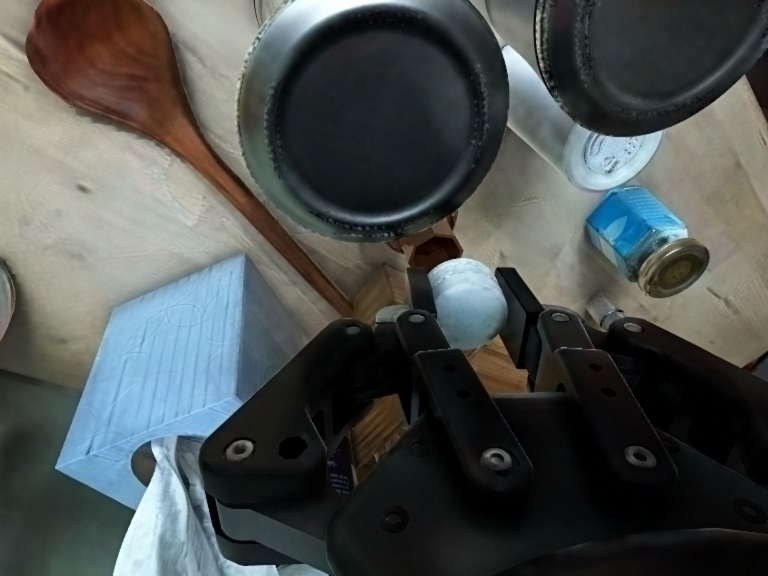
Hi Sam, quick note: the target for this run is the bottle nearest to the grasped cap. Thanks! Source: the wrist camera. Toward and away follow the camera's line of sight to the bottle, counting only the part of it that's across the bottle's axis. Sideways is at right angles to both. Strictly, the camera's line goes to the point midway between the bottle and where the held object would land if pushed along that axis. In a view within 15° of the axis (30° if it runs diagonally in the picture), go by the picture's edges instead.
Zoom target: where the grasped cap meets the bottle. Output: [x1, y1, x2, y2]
[370, 200, 520, 350]
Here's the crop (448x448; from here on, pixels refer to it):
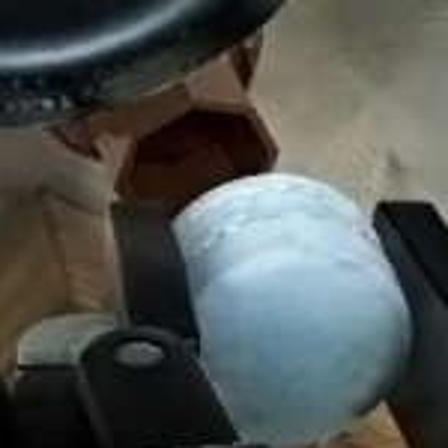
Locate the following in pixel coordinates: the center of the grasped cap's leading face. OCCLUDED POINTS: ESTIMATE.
(264, 275)
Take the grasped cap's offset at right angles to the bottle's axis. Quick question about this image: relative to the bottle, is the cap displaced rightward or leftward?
It's displaced rightward.
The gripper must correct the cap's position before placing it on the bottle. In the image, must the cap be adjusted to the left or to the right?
To the left
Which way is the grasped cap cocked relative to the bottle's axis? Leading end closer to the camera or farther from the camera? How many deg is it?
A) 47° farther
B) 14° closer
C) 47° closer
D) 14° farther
D
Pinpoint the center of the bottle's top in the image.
(196, 170)
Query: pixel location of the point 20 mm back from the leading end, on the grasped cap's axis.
(295, 359)
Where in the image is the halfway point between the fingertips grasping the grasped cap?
(261, 268)
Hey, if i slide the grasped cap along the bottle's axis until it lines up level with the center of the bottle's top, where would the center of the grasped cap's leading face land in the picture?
(209, 165)
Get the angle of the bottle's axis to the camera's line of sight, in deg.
40°
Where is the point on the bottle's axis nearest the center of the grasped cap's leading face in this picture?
(250, 279)
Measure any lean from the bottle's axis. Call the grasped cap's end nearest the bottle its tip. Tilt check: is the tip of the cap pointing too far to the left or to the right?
right
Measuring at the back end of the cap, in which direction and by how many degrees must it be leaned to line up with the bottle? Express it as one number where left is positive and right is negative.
-3°
